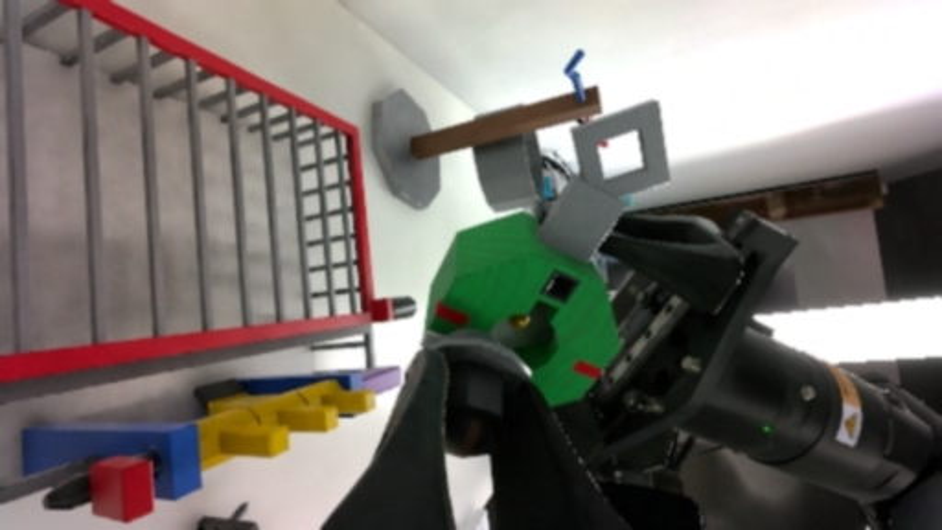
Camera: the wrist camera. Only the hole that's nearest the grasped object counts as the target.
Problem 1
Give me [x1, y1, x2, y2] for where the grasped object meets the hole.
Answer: [300, 170, 620, 490]
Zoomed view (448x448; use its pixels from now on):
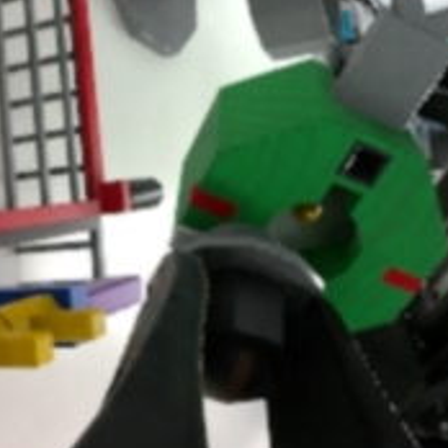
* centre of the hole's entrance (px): (312, 243)
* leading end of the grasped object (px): (238, 253)
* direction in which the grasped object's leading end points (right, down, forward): [0.05, -0.61, 0.79]
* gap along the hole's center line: 4 mm
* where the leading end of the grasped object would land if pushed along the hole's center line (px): (238, 243)

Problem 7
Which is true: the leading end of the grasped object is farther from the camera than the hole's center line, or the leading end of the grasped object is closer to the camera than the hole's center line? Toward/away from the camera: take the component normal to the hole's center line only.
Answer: closer

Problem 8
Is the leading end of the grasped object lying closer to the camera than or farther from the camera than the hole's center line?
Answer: closer

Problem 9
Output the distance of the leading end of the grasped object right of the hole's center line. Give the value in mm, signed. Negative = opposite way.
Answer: -19

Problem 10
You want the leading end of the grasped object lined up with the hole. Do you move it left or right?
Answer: right

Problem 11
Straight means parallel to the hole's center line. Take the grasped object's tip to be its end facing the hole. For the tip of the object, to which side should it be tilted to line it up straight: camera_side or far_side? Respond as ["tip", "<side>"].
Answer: ["tip", "far_side"]

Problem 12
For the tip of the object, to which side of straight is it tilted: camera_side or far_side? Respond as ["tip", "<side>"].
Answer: ["tip", "camera_side"]

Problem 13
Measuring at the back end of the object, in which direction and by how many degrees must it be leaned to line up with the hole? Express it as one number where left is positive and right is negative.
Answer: -4.2°
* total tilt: 10.6°
